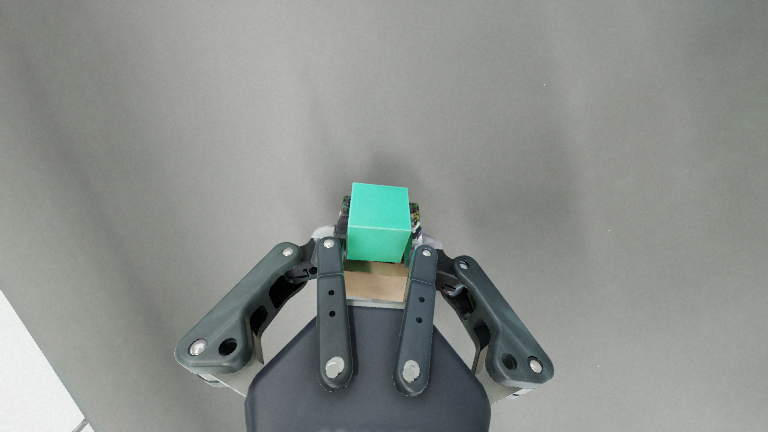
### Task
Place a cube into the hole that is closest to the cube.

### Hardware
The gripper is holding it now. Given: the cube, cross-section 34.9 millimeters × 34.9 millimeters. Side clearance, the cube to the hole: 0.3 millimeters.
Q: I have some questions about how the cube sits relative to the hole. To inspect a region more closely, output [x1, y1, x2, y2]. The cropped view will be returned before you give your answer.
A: [330, 190, 440, 300]
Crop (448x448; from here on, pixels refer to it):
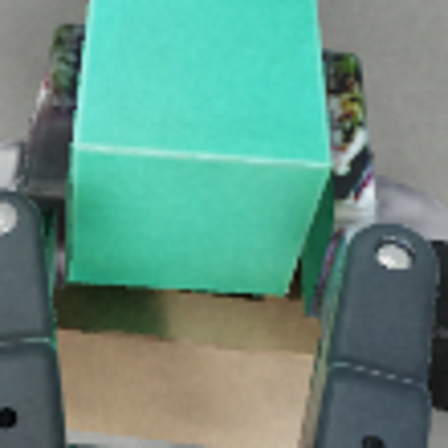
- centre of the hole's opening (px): (178, 207)
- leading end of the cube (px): (180, 200)
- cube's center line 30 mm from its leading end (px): (201, 83)
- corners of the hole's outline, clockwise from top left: (91, 123), (279, 148), (278, 303), (60, 276)
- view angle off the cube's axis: 35.4°
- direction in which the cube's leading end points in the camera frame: [-0.13, 0.64, 0.75]
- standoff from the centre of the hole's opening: 4 mm
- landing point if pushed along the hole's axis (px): (177, 216)
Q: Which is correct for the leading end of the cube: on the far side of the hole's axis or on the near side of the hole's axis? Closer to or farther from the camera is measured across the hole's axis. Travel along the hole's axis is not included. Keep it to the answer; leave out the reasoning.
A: near side
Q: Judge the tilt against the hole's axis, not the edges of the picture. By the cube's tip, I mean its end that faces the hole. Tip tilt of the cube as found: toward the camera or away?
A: As found, the tip is tilted 6.7° away from the camera.
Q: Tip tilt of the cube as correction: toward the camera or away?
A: As correction, the tip should be tilted 6.7° toward the camera.
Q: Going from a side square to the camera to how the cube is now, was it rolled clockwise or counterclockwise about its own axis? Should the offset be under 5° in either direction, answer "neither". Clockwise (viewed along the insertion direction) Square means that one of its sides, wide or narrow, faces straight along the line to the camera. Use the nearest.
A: counterclockwise
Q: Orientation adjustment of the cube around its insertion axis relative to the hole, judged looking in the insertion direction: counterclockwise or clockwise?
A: clockwise
